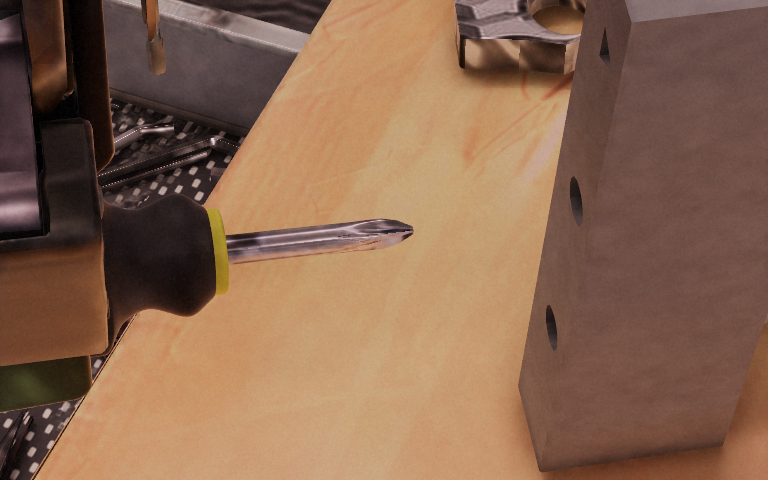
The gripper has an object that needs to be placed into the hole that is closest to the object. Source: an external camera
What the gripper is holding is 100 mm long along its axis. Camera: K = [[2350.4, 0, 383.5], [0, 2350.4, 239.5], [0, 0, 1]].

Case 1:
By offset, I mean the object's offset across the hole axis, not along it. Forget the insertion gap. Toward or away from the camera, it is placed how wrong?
Too far away from the camera

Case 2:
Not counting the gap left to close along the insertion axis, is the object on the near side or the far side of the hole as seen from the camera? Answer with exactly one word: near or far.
far

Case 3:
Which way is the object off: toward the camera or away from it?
Away from the camera, 2 mm.

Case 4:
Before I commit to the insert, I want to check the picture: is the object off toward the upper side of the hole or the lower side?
It's off toward the lower side in the picture.

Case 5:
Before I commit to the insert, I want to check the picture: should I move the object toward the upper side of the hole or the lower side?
Move it toward the upper side in the picture.

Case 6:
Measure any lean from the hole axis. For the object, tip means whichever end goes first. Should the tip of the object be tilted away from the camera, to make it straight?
No

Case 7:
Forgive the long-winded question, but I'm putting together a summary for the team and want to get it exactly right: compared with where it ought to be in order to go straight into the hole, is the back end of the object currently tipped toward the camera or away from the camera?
Toward
